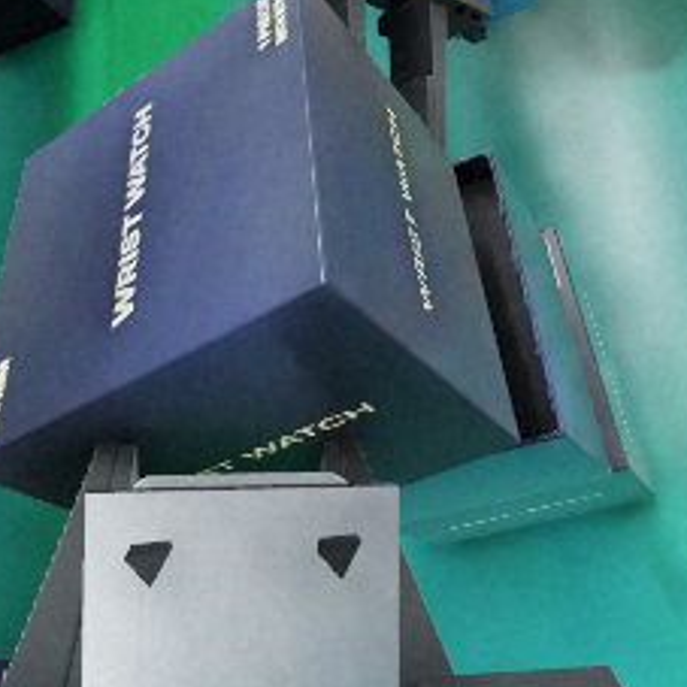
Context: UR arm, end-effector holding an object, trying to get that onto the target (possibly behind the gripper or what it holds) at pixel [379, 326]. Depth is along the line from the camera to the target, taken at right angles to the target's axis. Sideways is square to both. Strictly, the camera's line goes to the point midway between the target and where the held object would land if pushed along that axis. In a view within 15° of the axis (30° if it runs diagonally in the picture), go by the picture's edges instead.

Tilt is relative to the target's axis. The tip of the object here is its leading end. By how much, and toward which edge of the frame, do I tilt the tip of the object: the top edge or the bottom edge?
3° toward the top edge
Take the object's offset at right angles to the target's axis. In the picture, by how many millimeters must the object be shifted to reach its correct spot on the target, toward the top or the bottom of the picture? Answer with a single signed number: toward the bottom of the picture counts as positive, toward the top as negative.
-12.7 mm
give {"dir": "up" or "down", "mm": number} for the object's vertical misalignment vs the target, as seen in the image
{"dir": "down", "mm": 12.7}
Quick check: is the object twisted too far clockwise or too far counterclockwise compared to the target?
counterclockwise
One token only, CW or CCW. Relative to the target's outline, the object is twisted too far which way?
CCW
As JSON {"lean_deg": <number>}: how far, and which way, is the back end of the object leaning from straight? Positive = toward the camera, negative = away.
{"lean_deg": -14}
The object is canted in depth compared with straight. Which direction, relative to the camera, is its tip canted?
Toward the camera
